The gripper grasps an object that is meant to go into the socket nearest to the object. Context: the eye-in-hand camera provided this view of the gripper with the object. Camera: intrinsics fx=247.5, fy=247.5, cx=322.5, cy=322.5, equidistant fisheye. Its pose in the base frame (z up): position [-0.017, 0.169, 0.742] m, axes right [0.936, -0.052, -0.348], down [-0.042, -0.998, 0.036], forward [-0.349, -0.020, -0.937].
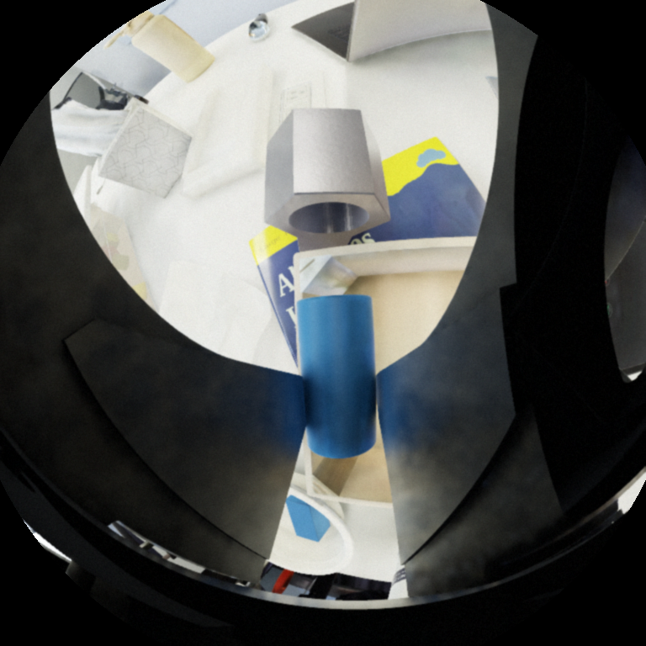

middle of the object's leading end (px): (334,298)
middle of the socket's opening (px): (329,219)
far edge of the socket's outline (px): (329,233)
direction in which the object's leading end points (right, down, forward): [-0.06, -1.00, -0.02]
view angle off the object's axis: 85°
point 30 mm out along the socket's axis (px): (333,290)
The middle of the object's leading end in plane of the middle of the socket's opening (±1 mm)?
no
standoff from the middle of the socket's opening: 33 mm
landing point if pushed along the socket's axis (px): (329,218)
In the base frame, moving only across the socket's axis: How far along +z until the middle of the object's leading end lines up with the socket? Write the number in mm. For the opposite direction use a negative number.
-2
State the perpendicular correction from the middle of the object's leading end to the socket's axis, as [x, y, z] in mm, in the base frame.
[-0.7, 0.0, -1.8]
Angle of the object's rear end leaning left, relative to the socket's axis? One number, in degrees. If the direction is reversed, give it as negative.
-1
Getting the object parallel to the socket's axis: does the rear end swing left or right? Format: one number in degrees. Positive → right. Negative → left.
-1
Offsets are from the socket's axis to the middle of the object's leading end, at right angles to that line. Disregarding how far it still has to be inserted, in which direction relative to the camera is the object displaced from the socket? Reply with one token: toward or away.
toward
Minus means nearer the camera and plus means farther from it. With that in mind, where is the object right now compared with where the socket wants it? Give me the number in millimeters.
-2 mm
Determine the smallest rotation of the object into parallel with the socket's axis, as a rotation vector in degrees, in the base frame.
[0, 0, -1]
